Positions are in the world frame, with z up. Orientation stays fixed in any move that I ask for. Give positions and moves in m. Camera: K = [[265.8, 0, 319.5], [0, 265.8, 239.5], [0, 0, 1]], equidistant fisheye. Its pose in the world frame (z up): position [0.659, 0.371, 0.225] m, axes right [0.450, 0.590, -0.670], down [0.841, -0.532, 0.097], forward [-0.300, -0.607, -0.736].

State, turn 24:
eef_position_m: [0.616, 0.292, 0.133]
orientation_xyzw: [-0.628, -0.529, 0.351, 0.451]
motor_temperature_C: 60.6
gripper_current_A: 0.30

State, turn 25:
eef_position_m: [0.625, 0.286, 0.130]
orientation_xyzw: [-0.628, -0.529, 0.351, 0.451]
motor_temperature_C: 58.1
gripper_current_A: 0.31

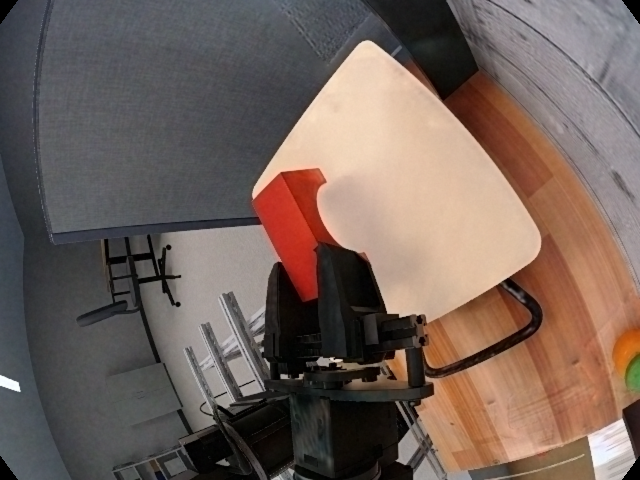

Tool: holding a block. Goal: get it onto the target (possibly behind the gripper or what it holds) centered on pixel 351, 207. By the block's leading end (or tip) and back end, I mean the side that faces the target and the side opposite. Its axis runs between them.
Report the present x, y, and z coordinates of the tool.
[0.625, 0.286, 0.130]
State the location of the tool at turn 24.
[0.616, 0.292, 0.133]
